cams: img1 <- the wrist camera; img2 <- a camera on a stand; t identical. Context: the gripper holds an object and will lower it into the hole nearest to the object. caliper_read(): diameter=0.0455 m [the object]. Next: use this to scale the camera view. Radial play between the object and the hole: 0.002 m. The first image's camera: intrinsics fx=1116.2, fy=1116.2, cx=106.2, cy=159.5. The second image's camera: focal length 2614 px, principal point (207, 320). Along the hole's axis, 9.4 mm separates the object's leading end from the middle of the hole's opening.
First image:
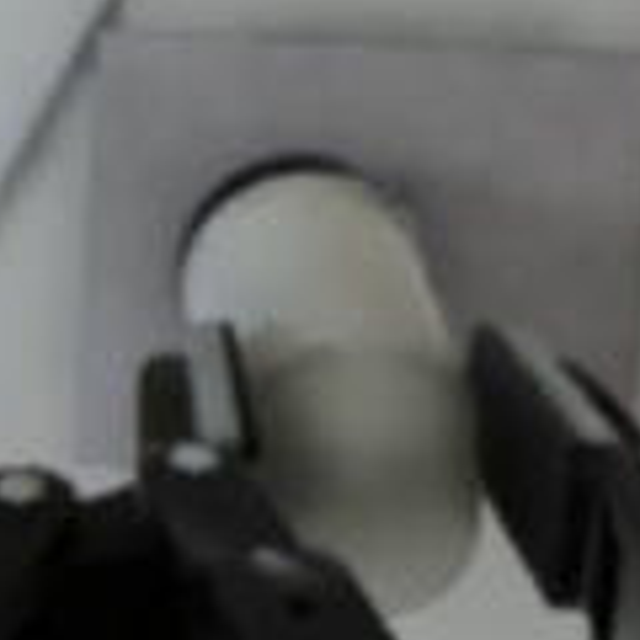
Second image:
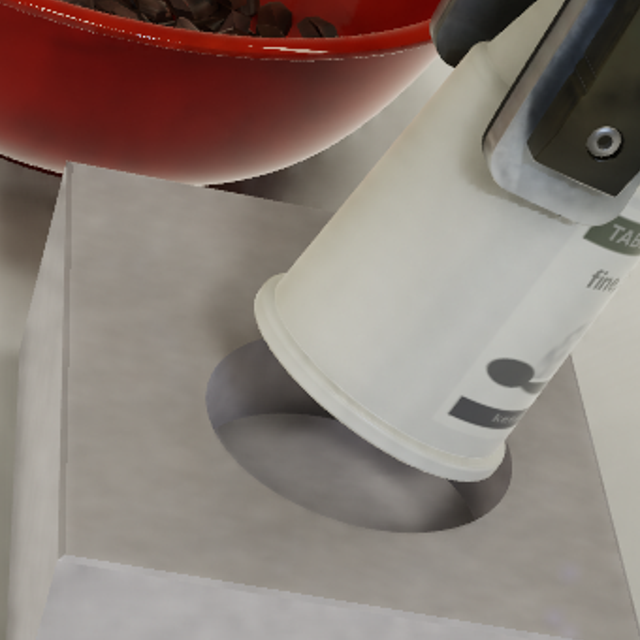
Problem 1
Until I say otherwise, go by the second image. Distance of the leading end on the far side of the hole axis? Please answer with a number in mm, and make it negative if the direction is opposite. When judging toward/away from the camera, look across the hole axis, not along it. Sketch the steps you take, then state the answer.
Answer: Leading end at (375, 382), hole at (359, 428)
Gap along the axis ≈ 9.4 mm
Pushed straight in, it lands at (358, 429)
Its miss has a component of 1.6 px toward the camera
Scale that way ≈ 3.64 px/mm
Offset = 1.6 / 3.64 = 0.4 mm
Answer: -0.4
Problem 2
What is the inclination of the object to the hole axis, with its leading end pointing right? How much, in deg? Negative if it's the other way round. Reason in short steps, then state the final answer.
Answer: Leading end at (375, 382)
30 mm back along its center line: (490, 233)
If it were straight, that would be at (430, 222)
The difference has a component of 60.3 px right
At about 6.74 px/mm, that's 60.3 / 6.74 = 8.9 mm
Its rear end leans asin(8.9 / 30) = 17° that way, so its leading end points left
Answer: -17
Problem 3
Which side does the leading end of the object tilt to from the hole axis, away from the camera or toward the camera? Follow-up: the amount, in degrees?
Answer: Toward, 12°
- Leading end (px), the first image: (302, 285)
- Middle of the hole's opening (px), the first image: (302, 280)
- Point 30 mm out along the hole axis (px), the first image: (311, 302)
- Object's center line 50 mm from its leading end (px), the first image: (353, 446)
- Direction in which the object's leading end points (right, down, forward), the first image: [0.02, -0.37, 0.93]
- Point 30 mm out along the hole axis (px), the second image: (413, 272)
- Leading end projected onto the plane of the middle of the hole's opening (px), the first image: (300, 278)
